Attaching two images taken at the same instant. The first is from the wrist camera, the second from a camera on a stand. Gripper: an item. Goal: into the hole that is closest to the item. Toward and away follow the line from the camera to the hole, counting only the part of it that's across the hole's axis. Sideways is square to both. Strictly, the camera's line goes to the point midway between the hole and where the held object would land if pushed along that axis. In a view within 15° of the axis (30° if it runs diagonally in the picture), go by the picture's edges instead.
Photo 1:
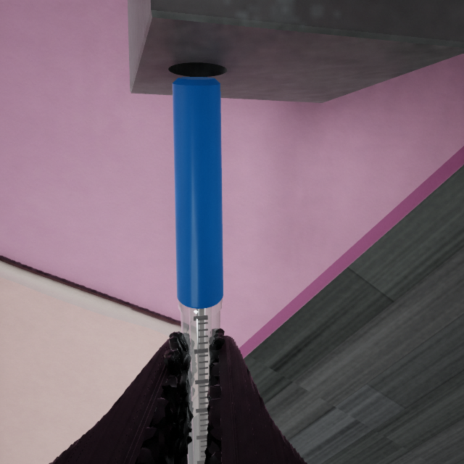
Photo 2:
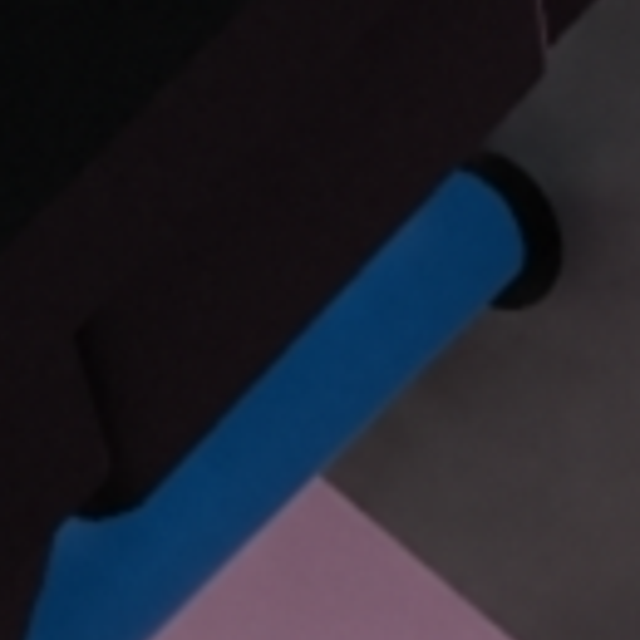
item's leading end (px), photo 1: (196, 78)
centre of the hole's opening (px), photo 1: (198, 70)
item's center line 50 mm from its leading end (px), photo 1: (200, 334)
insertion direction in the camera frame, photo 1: [0.00, -0.99, -0.12]
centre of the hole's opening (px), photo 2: (491, 230)
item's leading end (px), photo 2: (476, 214)
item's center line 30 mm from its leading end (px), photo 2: (129, 543)
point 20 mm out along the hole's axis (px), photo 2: (273, 364)
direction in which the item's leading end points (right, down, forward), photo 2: [0.58, -0.61, 0.54]
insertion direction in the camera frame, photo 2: [0.54, -0.40, 0.74]
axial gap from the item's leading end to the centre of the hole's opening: 2 mm
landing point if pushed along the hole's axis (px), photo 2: (493, 204)
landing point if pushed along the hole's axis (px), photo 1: (196, 67)
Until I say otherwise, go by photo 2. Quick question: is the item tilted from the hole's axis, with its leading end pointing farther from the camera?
no
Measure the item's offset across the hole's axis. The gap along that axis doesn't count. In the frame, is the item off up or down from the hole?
up
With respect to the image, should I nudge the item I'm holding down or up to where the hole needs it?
down
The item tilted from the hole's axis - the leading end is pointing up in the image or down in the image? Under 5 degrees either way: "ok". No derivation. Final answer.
up
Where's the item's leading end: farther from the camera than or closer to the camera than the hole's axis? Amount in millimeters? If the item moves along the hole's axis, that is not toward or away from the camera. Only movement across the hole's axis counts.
closer, 1 mm
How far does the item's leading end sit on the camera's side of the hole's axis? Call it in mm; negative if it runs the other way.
1
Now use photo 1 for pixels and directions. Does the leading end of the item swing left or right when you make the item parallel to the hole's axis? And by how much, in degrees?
0 degrees
